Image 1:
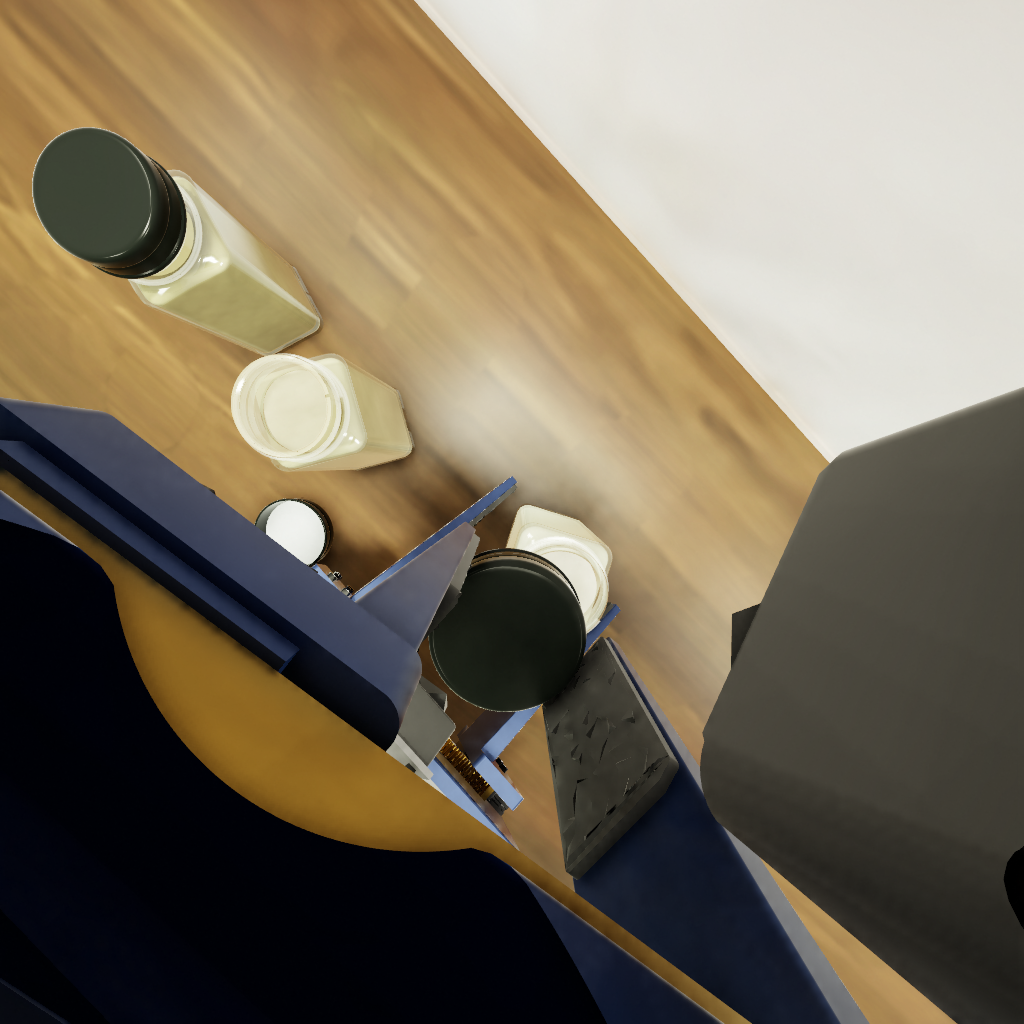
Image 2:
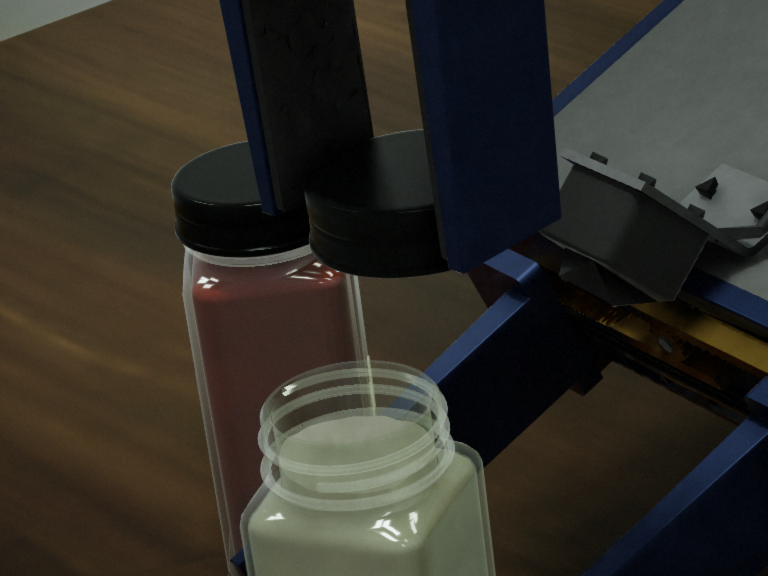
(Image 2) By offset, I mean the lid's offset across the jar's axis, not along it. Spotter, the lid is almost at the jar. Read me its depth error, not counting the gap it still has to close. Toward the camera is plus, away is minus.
+6.6 mm

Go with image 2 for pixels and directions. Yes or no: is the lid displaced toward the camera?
Yes

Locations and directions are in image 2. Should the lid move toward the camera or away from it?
away

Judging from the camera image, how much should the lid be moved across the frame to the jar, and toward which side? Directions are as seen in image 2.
17.4 mm toward the left
